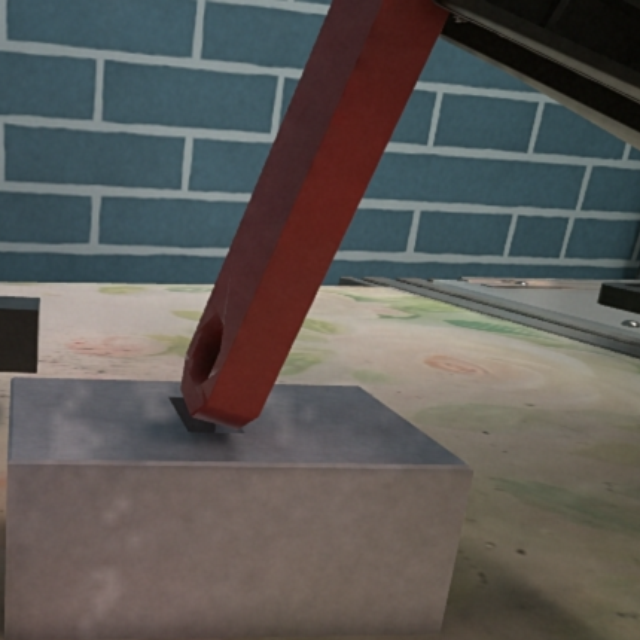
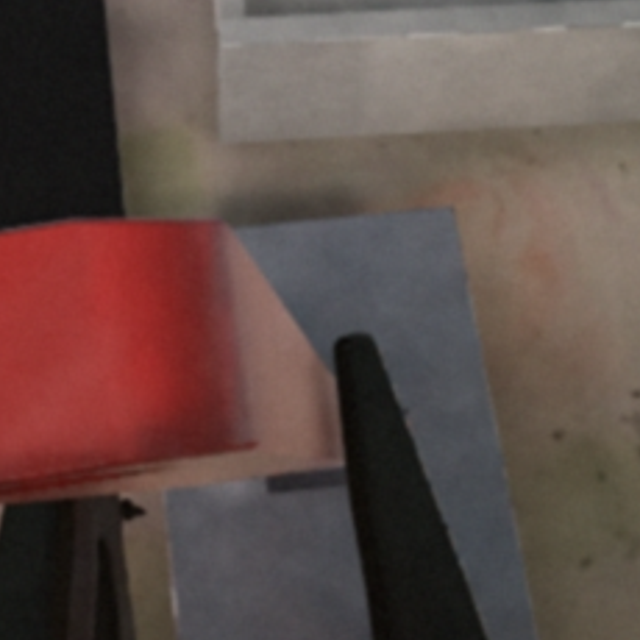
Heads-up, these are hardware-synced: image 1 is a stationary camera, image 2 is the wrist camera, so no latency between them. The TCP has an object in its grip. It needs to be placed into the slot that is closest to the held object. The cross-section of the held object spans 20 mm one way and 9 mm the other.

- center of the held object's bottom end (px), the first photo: (208, 409)
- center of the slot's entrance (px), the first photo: (204, 413)
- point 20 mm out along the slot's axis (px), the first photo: (214, 303)
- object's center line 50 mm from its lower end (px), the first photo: (339, 114)
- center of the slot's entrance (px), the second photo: (339, 450)
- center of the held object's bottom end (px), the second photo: (277, 439)
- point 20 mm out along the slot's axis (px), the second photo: (351, 402)
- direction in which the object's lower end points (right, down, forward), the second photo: [0.09, 0.17, 0.98]
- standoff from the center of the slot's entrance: 3.4 mm
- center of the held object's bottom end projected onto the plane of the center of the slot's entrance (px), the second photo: (276, 447)
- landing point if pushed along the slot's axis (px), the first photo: (206, 428)
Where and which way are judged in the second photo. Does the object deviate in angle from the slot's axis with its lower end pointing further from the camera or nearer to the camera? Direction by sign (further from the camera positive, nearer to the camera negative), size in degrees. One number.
17
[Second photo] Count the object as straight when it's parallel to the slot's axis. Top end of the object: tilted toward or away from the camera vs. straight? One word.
toward
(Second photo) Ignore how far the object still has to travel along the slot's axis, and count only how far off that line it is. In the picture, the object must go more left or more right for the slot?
More right
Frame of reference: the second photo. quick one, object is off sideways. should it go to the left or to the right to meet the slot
to the right
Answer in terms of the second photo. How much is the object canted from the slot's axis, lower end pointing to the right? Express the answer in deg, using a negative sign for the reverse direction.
3
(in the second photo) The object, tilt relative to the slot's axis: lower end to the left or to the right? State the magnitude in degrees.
right, 3 deg
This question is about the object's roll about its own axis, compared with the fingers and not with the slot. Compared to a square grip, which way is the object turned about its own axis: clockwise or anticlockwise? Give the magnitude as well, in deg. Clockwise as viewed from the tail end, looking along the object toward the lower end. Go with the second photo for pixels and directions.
anticlockwise, 1 deg
